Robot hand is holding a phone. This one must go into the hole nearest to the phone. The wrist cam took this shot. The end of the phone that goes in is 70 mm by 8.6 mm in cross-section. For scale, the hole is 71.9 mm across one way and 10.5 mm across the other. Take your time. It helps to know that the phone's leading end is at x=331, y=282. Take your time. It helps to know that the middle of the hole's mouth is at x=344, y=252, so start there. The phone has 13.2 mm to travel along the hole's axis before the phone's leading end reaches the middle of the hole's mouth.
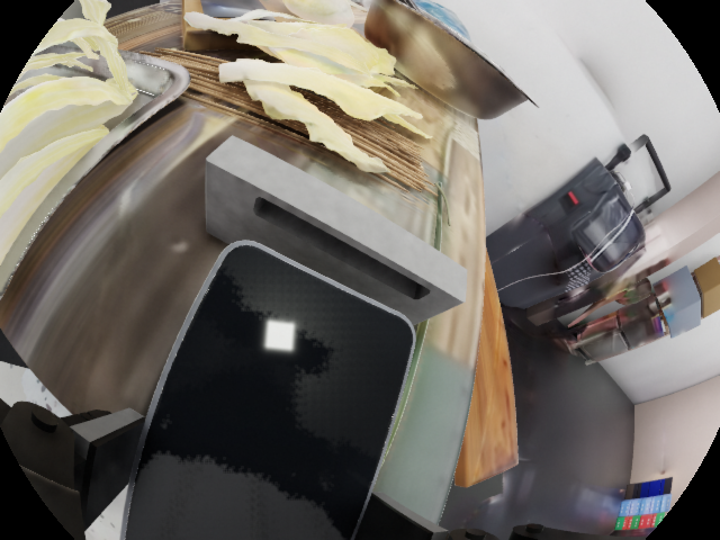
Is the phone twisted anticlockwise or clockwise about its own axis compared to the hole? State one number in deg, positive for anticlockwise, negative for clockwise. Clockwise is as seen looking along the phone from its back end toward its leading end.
0

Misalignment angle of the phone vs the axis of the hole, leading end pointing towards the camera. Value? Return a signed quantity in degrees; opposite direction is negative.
6

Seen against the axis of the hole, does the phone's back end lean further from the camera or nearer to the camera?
Further

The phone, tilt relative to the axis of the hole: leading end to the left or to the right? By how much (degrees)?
0°

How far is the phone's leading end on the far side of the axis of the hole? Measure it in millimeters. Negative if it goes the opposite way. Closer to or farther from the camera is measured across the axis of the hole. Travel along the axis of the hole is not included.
0.1
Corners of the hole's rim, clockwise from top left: x=256, y=194, x=432, y=291, x=416, y=300, x=252, y=213
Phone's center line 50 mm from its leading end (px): x=274, y=432
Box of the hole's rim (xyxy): [252, 194, 432, 300]
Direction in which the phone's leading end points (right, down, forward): [0.29, -0.83, 0.47]
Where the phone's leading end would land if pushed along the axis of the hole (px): x=343, y=252
